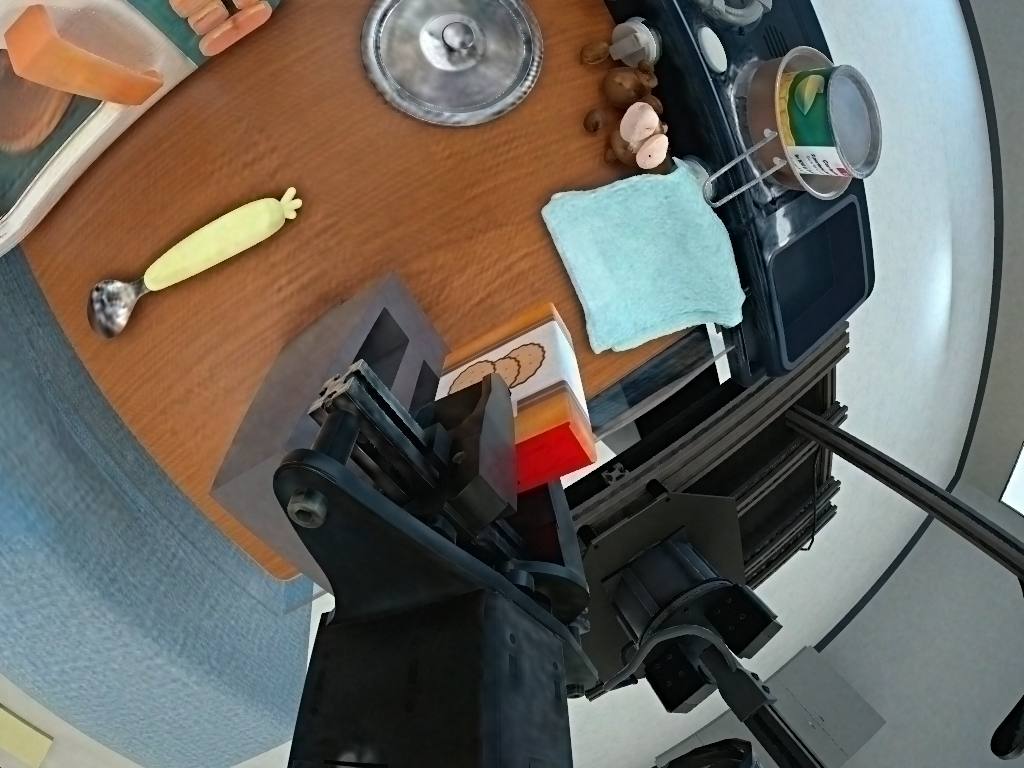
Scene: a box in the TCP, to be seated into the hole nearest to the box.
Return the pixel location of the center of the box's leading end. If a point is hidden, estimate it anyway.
(445, 425)
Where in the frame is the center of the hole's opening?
(423, 426)
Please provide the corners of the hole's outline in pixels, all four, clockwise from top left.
(423, 358), (447, 389), (425, 517), (389, 481)
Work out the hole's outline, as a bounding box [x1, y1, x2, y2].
[389, 358, 447, 517]
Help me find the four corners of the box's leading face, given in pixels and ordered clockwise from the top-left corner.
(444, 355), (467, 385), (447, 521), (411, 487)
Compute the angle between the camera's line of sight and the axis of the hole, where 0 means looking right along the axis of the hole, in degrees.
63 degrees
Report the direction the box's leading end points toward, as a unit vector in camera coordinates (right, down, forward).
[-0.87, 0.41, 0.28]
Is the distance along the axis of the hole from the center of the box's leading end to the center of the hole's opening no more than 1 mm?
no
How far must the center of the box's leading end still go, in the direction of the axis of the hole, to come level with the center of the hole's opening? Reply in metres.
0.0100 m
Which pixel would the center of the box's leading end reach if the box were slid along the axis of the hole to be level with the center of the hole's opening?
(422, 437)
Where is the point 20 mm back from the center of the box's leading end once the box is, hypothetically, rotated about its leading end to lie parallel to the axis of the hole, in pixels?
(495, 401)
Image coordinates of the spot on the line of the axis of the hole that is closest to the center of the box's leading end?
(446, 415)
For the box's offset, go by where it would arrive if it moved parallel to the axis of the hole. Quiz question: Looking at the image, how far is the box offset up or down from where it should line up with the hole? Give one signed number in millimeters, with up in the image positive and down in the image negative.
-3.2 mm
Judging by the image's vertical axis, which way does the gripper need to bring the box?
Up
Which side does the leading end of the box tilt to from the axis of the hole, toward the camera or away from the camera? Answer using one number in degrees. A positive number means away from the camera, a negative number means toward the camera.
2
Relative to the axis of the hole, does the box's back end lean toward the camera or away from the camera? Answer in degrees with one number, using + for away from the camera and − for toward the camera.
-2
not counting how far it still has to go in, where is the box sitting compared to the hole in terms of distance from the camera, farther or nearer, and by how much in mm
nearer, 4.9 mm
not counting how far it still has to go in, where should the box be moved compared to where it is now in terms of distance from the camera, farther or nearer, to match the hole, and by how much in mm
farther, 4.9 mm
